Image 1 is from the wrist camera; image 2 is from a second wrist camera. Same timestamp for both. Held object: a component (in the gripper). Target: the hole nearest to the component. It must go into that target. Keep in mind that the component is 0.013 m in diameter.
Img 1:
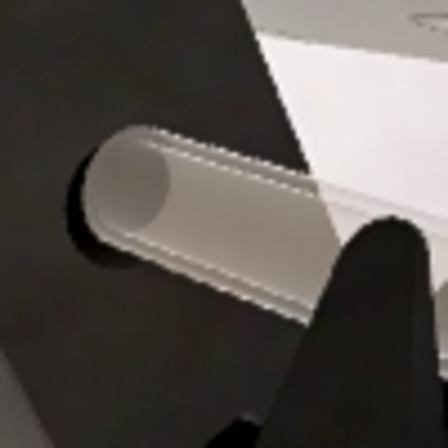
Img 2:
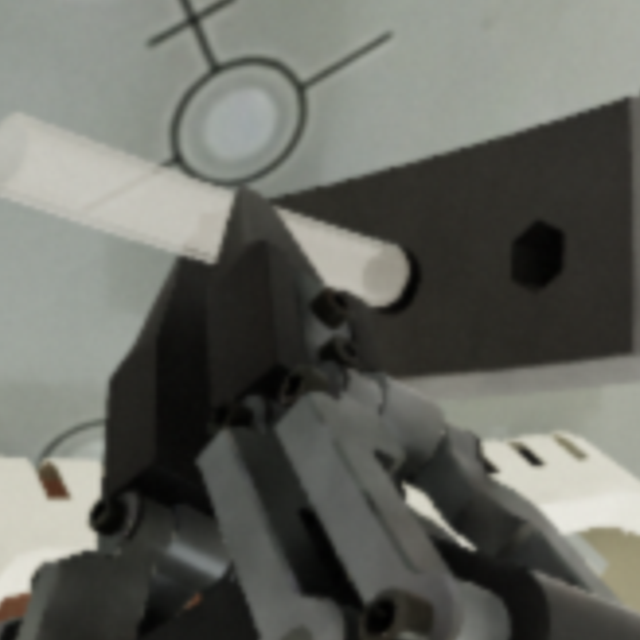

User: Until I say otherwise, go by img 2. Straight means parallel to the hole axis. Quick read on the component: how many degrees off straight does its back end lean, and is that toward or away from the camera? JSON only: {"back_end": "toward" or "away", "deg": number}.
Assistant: {"back_end": "toward", "deg": 9}
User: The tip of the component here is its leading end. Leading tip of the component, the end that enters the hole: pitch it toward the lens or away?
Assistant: Toward the lens
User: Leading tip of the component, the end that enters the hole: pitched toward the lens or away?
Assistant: Away
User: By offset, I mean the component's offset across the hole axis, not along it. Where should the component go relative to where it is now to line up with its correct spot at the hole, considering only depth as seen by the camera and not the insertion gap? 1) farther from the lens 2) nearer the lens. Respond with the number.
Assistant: 2
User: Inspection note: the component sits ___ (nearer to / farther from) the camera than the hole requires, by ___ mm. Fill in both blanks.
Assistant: Farther from, 2.0 mm
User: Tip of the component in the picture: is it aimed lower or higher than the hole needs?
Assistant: lower
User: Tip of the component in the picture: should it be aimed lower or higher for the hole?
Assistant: higher
